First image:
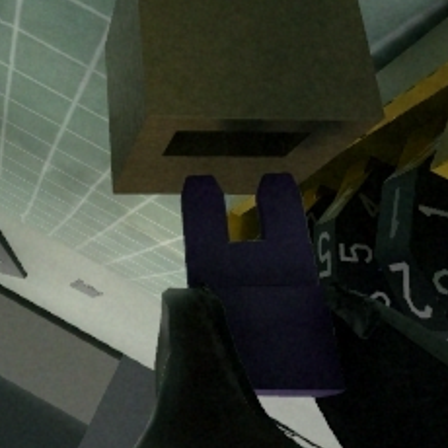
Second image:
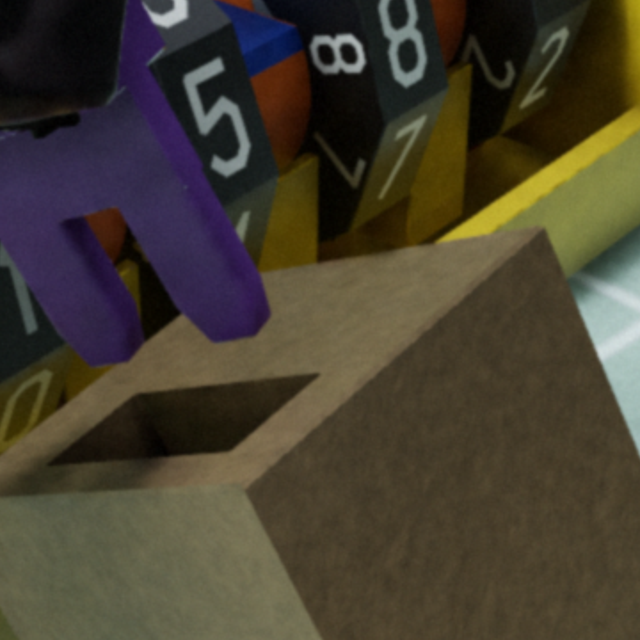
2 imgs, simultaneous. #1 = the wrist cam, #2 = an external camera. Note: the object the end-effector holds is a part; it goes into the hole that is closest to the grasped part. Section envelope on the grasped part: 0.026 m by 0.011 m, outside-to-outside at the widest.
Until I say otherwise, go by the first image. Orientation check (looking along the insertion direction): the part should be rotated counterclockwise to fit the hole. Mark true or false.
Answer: False

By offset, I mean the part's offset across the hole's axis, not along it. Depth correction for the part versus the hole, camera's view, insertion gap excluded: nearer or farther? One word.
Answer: nearer

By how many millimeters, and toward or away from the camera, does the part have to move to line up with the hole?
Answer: 6 mm toward the camera.

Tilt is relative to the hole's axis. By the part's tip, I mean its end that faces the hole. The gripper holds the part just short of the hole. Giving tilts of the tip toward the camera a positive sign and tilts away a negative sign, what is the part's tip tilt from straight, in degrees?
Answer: -6°

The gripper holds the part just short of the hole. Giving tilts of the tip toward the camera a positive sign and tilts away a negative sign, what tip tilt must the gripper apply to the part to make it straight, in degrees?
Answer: +6°

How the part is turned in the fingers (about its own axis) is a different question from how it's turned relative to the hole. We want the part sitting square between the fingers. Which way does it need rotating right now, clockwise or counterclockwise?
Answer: It needs rotating clockwise, by 9°.

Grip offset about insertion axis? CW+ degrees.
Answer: -9°

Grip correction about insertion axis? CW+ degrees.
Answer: +9°
